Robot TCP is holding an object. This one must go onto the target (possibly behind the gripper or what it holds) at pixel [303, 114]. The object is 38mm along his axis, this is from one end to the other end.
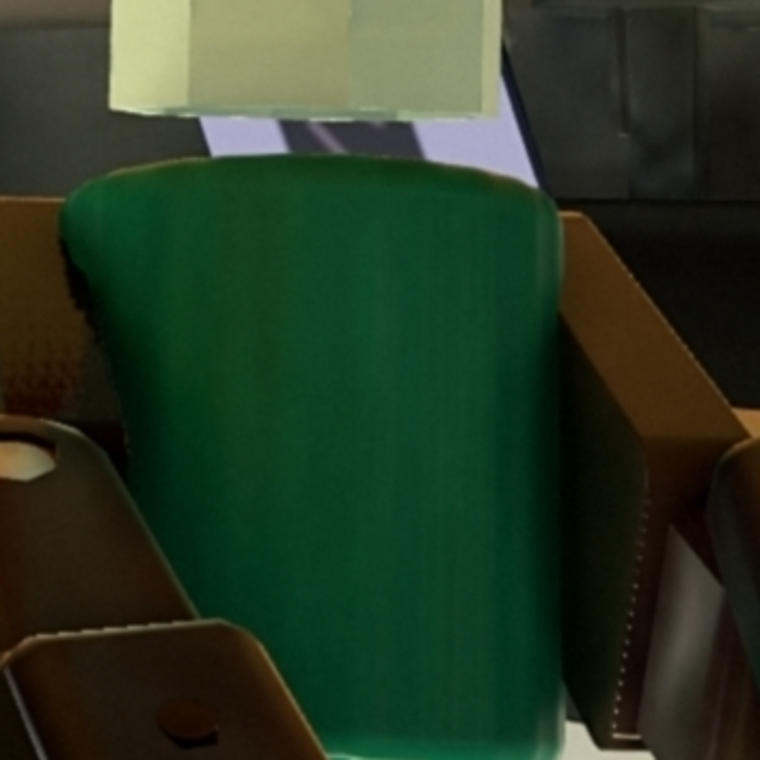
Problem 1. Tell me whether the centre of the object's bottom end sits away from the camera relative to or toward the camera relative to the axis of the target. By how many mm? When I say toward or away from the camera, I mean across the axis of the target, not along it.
Hard to tell from this view: somewhere between 21.0 mm toward and 1.0 mm toward. A closer look or another angle would help.

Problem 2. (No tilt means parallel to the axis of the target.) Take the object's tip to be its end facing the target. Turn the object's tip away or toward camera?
toward

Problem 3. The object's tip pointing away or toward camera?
away

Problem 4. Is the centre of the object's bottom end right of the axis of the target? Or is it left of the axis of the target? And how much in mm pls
0.2 mm right

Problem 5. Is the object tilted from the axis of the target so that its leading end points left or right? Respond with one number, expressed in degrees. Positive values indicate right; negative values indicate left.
-1

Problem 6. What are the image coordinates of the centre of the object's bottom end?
(304, 199)

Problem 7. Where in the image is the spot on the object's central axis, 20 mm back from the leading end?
(304, 484)

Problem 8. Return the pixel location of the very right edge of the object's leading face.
(559, 201)

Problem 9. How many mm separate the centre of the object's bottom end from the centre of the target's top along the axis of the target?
6.4 mm

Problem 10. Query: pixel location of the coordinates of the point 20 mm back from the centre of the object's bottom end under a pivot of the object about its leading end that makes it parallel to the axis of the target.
(300, 482)

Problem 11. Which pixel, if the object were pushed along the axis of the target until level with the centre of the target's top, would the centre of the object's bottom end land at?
(306, 109)

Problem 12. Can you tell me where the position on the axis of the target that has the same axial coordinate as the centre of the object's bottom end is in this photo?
(302, 199)

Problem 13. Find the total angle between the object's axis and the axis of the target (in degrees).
11
